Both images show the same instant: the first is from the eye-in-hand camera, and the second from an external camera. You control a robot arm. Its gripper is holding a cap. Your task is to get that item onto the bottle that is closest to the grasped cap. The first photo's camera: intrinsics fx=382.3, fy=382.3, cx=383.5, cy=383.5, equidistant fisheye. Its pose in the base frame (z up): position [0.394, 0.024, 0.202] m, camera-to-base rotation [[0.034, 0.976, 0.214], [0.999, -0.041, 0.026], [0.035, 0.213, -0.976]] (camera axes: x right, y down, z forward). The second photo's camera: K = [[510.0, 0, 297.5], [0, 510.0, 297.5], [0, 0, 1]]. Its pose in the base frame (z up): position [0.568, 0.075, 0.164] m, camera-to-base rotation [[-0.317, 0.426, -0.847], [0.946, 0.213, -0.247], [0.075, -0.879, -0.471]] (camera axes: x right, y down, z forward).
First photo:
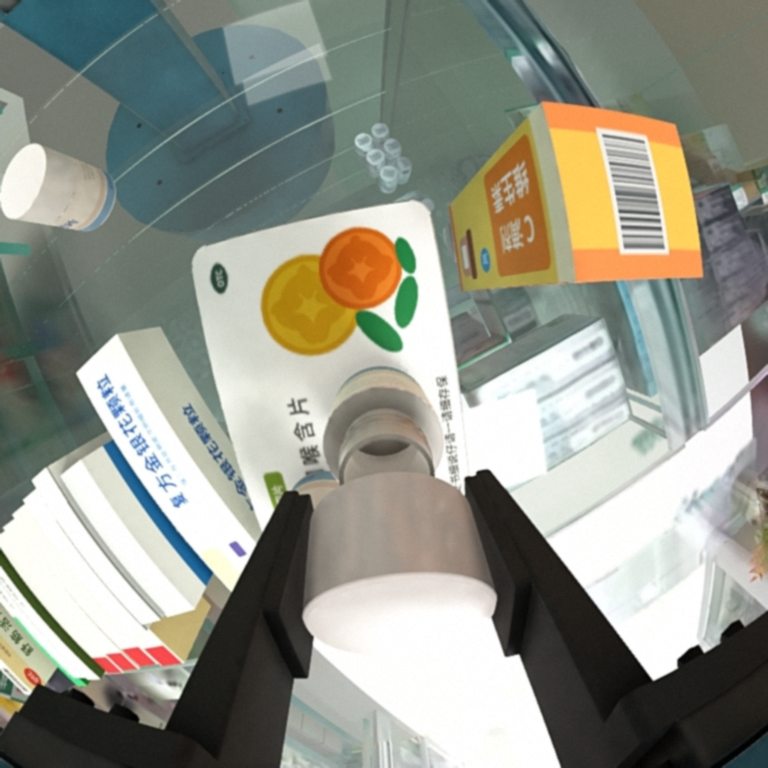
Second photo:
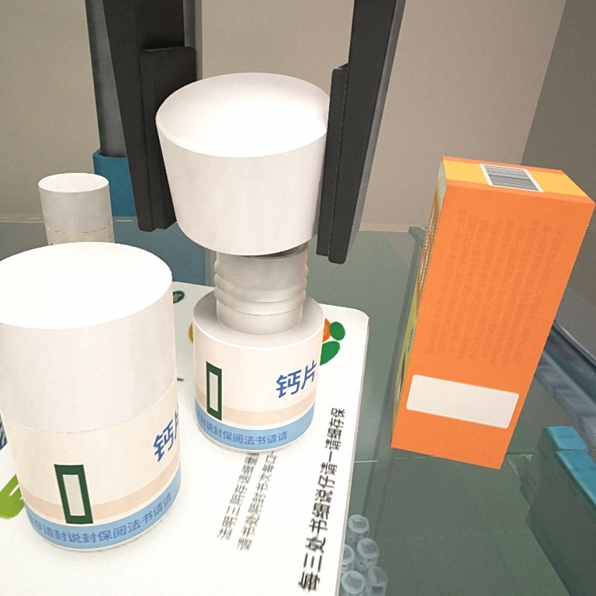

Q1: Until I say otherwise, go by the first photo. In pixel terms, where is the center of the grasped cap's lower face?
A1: (391, 529)
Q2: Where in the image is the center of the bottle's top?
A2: (387, 478)
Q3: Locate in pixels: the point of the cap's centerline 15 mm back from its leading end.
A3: (397, 580)
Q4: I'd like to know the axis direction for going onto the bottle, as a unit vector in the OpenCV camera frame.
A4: [-0.03, -0.21, 0.98]
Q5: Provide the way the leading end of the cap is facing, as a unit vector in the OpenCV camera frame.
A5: [-0.06, -0.50, 0.87]
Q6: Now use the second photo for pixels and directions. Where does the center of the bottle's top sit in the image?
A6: (262, 240)
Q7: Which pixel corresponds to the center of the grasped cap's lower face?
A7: (254, 206)
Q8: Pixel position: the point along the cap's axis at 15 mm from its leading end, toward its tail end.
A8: (250, 153)
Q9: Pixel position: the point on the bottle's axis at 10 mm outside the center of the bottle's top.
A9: (264, 206)
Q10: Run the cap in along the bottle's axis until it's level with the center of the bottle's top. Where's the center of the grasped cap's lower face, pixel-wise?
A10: (252, 250)
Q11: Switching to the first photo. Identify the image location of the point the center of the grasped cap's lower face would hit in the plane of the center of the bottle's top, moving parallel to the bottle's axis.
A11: (389, 504)
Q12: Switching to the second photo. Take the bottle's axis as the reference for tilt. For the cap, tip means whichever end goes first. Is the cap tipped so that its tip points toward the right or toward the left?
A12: Its tip points toward the right.
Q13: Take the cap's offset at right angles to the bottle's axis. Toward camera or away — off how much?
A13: 7.7 mm toward the camera.
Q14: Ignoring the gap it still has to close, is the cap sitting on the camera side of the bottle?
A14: Yes
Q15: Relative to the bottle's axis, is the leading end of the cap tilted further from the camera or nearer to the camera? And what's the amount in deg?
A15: 16.8° further
